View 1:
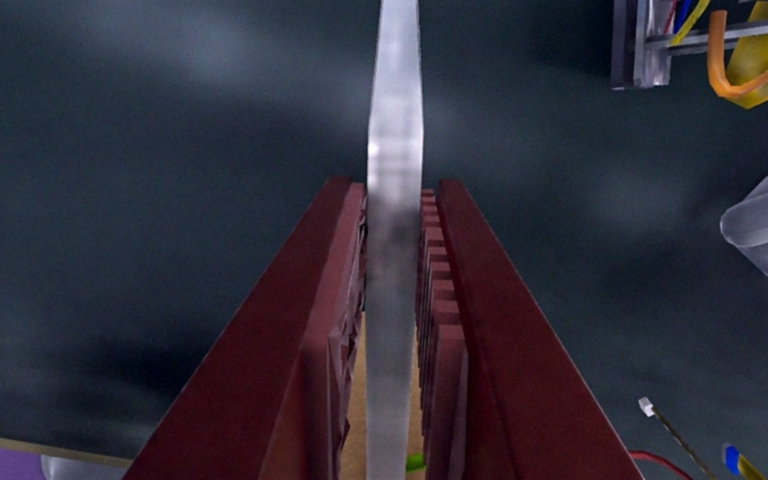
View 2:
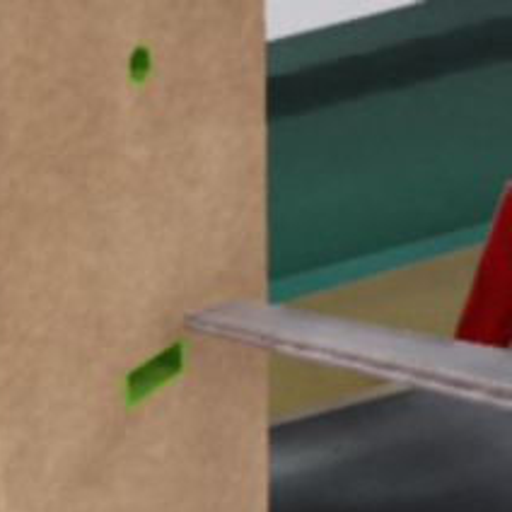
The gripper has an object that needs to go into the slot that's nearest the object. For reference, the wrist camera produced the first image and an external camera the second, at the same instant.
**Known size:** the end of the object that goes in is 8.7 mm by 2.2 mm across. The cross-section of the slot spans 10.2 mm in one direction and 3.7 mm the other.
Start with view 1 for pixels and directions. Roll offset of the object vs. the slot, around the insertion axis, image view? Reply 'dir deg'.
cw 8.7

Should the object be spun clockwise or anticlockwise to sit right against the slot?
anticlockwise

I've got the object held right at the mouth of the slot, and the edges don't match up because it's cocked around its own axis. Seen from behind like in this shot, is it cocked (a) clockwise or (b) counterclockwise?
a

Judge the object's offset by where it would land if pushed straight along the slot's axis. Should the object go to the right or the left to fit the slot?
It should go to the right.

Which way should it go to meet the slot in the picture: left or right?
Right

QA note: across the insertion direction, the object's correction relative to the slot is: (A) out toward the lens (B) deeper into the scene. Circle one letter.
B

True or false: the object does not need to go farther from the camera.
False

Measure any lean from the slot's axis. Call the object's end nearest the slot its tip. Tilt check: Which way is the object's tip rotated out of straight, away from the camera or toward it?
The tip is rotated 2.0° away from the camera.

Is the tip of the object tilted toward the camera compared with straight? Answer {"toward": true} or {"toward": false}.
{"toward": false}

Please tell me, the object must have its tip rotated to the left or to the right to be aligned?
To the right.

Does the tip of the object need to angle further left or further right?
Further right
